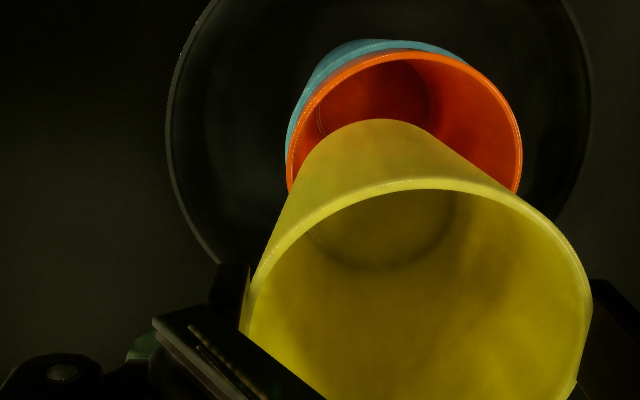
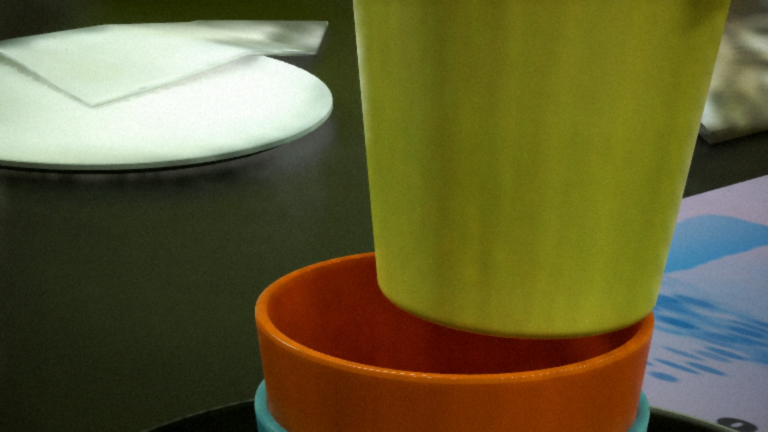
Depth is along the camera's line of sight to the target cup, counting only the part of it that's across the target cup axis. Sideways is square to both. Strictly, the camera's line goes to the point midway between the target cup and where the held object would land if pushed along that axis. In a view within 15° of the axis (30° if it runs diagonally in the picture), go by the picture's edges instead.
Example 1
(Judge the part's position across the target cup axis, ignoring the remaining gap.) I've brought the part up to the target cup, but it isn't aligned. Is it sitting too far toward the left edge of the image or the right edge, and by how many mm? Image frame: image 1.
The left edge, 12.2 mm
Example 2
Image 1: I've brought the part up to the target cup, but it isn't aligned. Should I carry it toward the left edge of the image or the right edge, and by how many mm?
The right edge, 12.2 mm
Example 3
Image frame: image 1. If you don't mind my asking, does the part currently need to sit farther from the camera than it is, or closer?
closer
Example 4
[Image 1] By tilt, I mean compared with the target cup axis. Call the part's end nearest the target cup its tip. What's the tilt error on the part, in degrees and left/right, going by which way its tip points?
2° right
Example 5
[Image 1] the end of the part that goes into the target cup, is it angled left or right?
right
